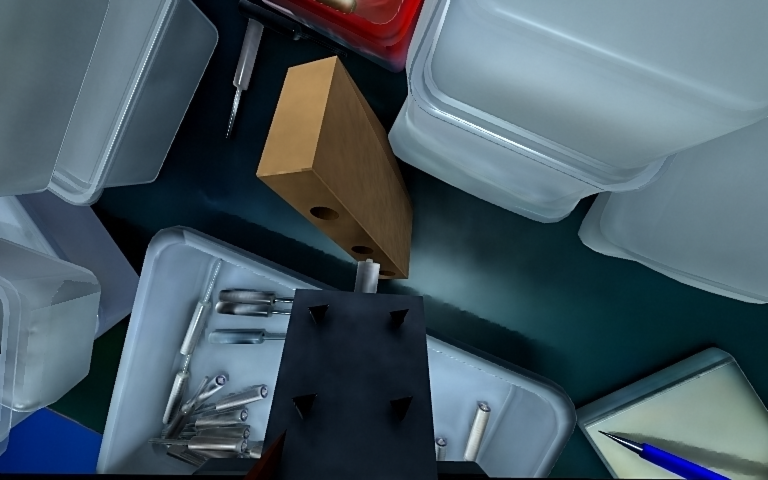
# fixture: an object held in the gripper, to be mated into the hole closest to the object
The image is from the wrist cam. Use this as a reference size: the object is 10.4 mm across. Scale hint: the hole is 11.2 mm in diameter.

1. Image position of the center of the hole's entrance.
(362, 250)
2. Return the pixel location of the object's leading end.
(369, 258)
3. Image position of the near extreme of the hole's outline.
(362, 246)
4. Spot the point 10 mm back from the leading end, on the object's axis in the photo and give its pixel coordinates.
(367, 279)
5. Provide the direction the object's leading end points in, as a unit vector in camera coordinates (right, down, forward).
[0.13, -0.98, 0.13]
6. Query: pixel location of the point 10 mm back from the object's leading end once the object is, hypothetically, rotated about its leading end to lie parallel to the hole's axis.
(367, 278)
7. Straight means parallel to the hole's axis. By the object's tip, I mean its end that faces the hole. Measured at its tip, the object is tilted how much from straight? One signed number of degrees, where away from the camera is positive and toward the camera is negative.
-15°
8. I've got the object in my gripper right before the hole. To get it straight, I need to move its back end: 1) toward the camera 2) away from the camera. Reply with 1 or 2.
1
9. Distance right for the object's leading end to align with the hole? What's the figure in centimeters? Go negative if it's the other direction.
-0.4
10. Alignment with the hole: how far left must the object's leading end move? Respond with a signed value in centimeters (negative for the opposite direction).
+0.4
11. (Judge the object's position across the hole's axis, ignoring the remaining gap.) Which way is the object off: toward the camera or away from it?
Toward the camera, 4 mm.
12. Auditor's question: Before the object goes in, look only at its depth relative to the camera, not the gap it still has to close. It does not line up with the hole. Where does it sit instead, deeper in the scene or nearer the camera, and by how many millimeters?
Nearer the camera, 4 mm
